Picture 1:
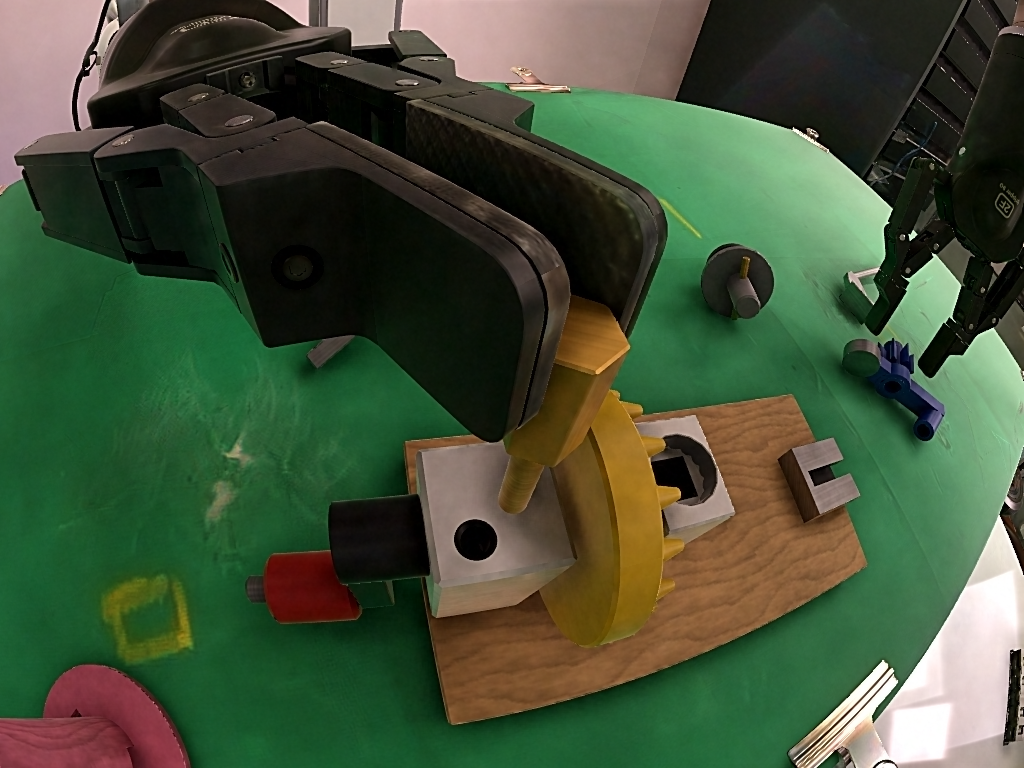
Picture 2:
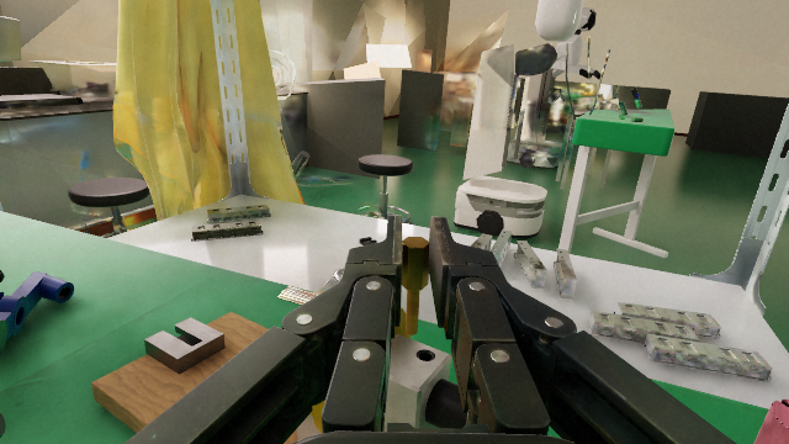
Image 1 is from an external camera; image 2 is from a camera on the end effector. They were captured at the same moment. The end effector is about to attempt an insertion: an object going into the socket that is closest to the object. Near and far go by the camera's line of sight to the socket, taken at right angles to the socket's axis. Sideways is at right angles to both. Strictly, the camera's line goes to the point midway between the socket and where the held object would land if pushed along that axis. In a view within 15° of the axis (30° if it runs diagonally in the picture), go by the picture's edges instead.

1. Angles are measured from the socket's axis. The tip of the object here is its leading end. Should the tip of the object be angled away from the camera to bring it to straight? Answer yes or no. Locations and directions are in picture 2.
no

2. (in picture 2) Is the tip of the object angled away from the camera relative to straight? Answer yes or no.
yes

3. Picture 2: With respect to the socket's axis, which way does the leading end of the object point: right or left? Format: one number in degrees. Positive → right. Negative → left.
1

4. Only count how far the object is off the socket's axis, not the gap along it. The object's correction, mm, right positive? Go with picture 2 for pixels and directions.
6.5 mm

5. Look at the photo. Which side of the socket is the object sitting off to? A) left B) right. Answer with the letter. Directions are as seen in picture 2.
A

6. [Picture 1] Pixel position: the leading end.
(512, 501)

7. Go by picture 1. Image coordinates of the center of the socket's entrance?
(475, 539)

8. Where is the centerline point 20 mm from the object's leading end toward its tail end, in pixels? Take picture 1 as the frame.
(534, 441)

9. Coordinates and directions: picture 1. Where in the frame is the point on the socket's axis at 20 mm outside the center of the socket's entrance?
(489, 503)

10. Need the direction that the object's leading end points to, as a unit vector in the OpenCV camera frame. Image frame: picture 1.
[-0.15, 0.61, 0.78]

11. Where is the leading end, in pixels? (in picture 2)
(411, 332)

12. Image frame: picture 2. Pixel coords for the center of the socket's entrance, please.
(425, 355)

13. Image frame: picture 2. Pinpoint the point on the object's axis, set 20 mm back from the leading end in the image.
(413, 290)

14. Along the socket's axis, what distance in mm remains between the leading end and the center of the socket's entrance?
10.3 mm

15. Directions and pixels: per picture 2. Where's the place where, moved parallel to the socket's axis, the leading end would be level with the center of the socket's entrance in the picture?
(410, 353)

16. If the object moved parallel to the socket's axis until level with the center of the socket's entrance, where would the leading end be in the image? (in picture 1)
(502, 520)

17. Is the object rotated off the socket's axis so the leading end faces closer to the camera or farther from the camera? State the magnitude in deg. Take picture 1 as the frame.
3 degrees closer

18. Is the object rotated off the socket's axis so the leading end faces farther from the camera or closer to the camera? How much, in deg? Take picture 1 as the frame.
3 degrees closer

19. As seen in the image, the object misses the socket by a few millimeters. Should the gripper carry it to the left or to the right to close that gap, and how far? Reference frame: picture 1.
To the left, 3.0 mm
